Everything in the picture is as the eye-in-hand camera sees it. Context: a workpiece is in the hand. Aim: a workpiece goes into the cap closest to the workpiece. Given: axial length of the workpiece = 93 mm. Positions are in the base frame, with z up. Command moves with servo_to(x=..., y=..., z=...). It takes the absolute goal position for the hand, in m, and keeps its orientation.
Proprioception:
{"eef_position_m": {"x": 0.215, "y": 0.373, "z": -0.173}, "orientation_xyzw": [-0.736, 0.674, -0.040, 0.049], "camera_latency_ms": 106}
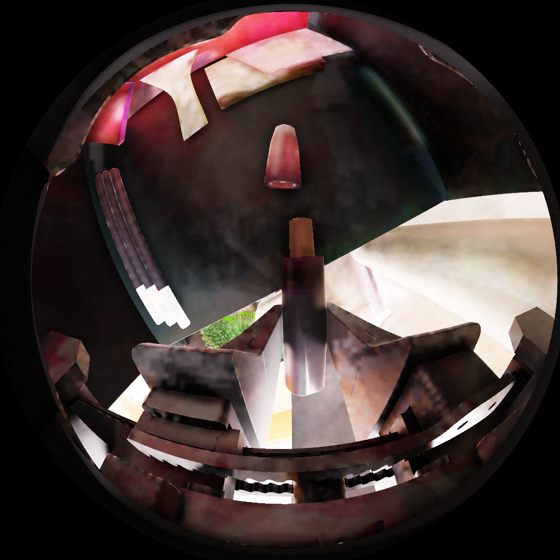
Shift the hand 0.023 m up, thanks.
servo_to(x=0.215, y=0.373, z=-0.150)
